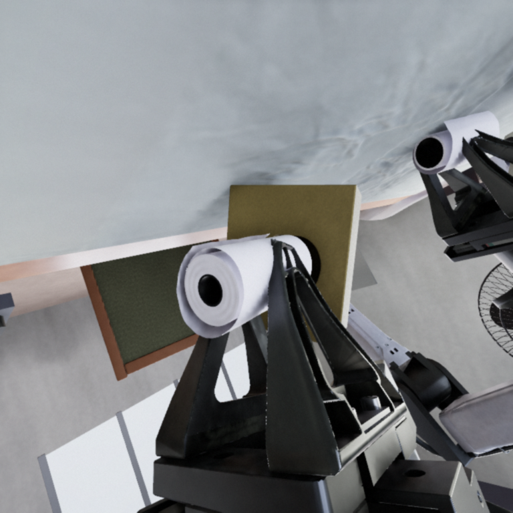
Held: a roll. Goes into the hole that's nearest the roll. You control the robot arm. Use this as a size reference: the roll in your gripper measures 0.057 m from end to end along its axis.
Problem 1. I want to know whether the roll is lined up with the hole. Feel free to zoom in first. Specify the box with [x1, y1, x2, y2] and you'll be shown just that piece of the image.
[160, 140, 380, 360]
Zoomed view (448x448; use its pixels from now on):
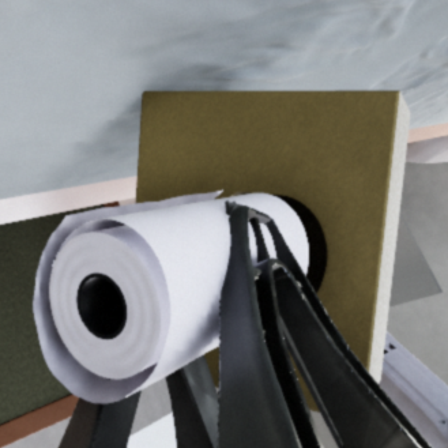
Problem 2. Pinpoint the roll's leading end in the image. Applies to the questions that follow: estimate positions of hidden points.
(245, 258)
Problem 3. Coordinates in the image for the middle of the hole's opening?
(257, 262)
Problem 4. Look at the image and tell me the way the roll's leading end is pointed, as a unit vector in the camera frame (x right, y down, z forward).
[0.55, -0.14, 0.82]
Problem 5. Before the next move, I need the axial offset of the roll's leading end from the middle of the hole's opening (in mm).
7.2 mm
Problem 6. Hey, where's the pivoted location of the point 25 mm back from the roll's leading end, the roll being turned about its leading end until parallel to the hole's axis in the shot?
(207, 269)
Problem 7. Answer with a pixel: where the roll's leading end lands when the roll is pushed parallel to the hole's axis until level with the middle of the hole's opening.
(254, 255)
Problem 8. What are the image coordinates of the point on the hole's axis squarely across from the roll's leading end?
(248, 265)
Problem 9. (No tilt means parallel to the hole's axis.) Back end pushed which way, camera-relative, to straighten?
Toward the camera.
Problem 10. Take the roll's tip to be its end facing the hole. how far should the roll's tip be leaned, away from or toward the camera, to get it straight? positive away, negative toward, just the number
+10°
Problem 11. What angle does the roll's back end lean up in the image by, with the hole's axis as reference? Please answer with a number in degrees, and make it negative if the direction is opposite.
-1
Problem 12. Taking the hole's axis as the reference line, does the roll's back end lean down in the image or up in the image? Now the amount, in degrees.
Down, 1°
